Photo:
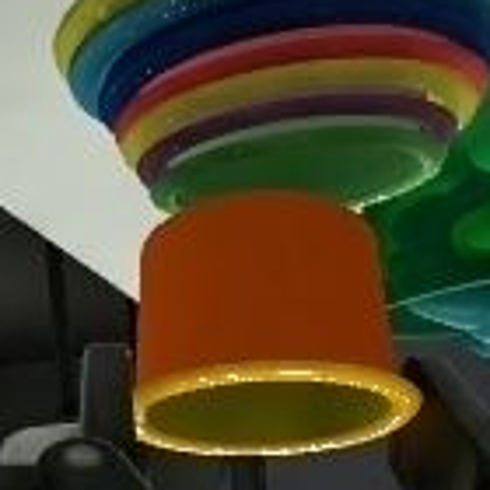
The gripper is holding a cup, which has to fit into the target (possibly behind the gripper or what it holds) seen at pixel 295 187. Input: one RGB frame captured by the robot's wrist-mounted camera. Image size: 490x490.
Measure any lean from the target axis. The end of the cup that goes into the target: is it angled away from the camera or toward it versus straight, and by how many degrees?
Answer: Away from the camera, 14°

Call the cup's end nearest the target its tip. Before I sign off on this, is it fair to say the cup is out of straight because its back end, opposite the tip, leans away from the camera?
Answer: No

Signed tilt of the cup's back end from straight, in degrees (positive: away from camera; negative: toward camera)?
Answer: -14°

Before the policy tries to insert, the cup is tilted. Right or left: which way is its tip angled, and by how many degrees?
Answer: Right, 2 degrees

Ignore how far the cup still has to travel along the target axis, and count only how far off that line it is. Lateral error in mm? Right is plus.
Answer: -8.0 mm

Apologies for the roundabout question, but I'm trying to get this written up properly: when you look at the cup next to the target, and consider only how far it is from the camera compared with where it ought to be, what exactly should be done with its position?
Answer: Move it farther from the camera

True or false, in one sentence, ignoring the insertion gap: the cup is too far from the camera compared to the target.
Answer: False, it is not too far from the camera.

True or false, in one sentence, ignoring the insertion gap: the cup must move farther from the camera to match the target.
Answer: True, it must move farther from the camera.
